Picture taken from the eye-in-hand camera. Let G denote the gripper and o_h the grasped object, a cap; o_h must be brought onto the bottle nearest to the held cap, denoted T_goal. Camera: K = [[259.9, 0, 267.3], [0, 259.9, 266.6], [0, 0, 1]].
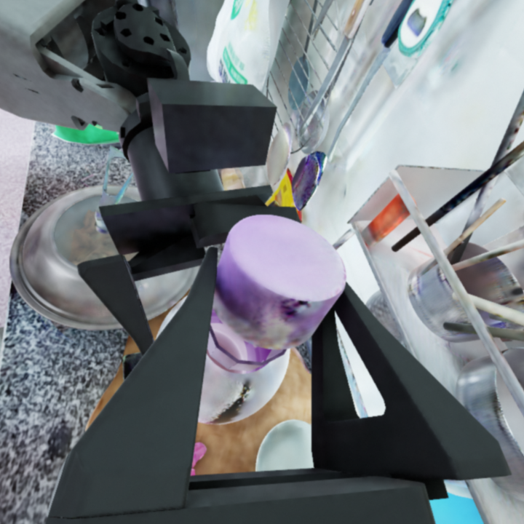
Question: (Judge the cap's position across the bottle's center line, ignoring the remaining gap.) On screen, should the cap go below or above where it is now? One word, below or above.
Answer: below
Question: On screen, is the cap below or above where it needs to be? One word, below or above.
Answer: above
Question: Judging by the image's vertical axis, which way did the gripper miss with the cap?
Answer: Up
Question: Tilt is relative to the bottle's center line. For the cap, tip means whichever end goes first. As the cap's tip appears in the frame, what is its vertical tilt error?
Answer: Tip tilted down
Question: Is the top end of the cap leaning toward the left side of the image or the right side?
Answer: Right side
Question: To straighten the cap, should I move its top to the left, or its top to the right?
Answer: Top to the left
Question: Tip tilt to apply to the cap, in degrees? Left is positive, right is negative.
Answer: -3°
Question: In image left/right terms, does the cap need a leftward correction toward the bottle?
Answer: Yes
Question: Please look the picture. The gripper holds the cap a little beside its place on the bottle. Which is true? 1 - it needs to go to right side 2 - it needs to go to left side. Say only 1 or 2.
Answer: 2
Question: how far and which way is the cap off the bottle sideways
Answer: 2.5 mm right
